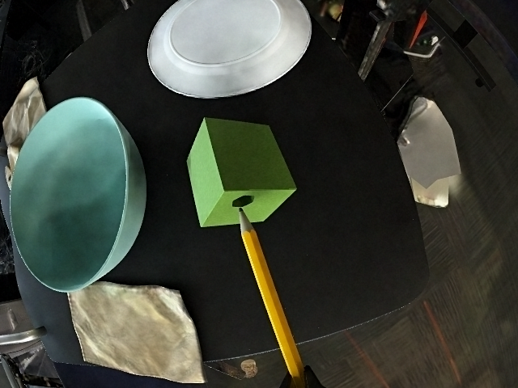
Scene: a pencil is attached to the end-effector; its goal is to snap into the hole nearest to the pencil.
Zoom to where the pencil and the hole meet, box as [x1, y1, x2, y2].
[190, 160, 290, 260]
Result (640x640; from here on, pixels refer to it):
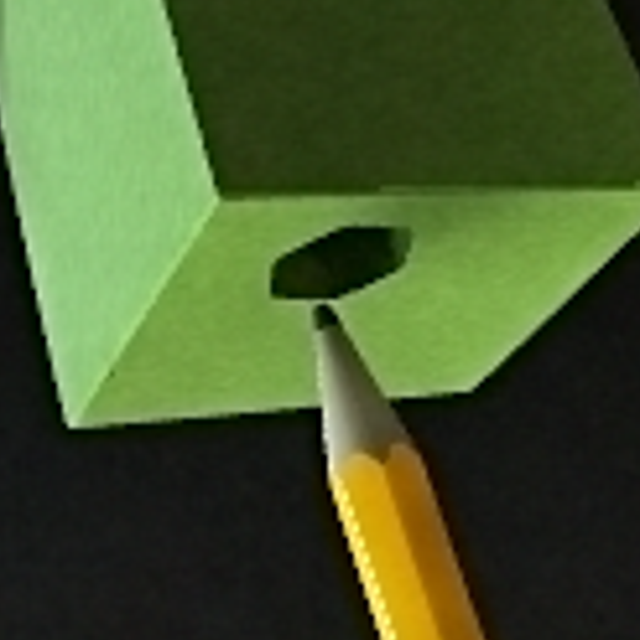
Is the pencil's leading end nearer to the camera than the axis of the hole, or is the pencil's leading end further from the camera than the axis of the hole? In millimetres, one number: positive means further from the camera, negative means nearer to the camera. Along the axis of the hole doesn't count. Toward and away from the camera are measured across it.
-2.4
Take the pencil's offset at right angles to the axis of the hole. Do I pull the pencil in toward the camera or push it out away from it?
Push it out away from the camera, 2.4 mm.
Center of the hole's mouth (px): [341, 264]
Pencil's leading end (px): [320, 304]
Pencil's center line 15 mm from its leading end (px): [375, 471]
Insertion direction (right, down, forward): [-0.30, -0.85, 0.43]
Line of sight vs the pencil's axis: 72 degrees
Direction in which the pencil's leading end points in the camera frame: [-0.32, -0.89, 0.34]
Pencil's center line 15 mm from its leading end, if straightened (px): [371, 467]
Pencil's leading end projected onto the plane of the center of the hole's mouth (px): [307, 262]
